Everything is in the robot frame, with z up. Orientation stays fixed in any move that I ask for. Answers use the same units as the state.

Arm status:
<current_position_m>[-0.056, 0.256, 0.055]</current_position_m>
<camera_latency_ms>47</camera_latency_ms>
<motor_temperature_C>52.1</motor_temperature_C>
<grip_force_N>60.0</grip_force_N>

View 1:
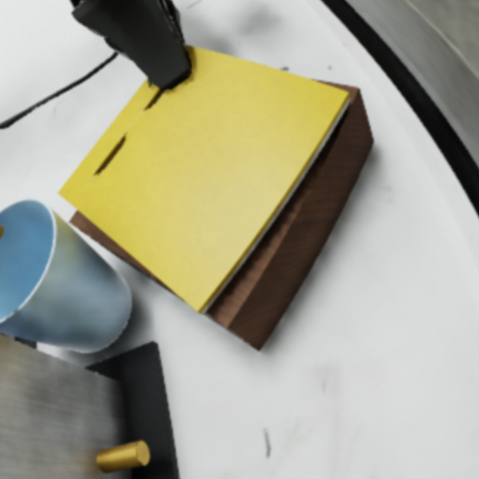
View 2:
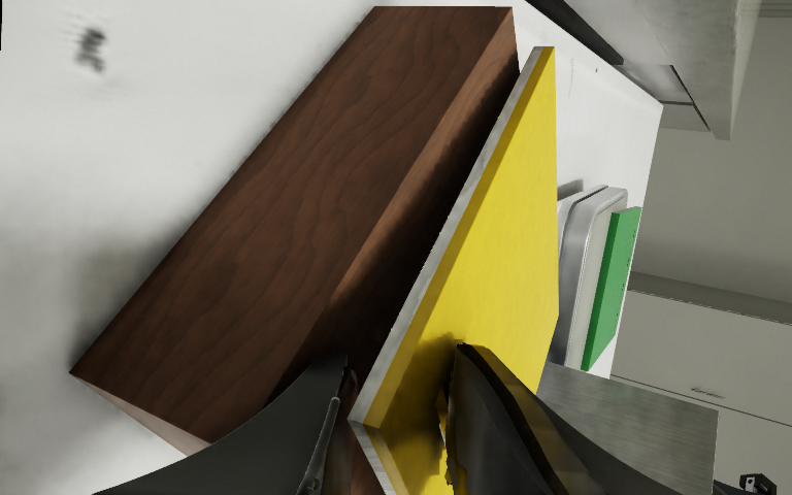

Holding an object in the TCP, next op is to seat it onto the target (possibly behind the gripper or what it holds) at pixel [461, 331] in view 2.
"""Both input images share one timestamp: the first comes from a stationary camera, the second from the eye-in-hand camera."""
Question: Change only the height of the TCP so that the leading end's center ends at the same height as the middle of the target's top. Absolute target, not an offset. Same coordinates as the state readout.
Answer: [-0.056, 0.256, 0.046]

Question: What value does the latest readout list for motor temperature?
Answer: 52.1 C
